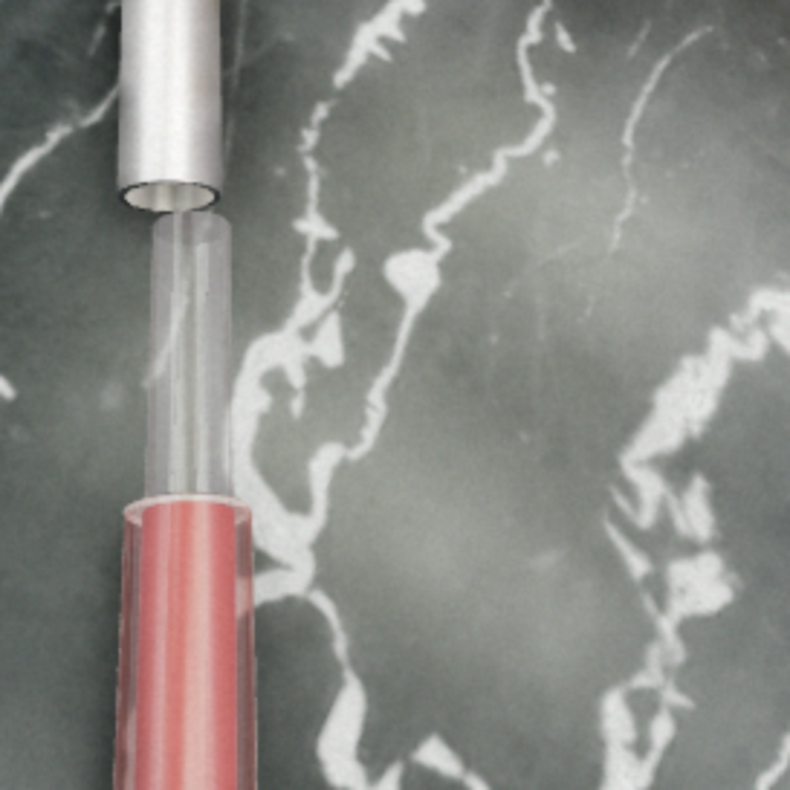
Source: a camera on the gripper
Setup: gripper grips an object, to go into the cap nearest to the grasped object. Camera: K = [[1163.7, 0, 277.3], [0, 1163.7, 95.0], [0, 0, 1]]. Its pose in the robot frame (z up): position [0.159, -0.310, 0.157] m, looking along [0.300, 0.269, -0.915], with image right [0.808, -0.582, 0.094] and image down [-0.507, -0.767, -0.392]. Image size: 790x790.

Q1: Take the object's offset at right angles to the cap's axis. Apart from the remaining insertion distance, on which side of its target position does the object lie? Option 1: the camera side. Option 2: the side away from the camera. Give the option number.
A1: 2
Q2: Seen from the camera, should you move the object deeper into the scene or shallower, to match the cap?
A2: Shallower
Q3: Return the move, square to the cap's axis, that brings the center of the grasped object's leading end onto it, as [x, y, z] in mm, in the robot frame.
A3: [-2.5, 1.7, 2.4]
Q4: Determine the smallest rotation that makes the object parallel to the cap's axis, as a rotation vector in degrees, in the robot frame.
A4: [8, -5, 1]
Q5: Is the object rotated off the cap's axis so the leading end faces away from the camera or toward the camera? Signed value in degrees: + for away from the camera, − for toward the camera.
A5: 9.6
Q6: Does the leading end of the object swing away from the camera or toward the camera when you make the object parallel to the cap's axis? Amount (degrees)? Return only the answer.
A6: toward, 9.6°
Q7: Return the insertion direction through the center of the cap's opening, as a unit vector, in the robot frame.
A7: [0.56, 0.83, 0.00]
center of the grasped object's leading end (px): (191, 228)
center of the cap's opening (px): (169, 197)
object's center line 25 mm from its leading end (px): (189, 411)
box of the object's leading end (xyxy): [152, 210, 230, 244]
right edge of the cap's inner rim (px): (214, 197)
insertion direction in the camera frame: [-0.03, -0.92, 0.39]
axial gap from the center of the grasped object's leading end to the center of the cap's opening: 0.0035 m
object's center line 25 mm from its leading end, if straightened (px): (191, 418)
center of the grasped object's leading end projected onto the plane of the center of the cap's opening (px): (191, 202)
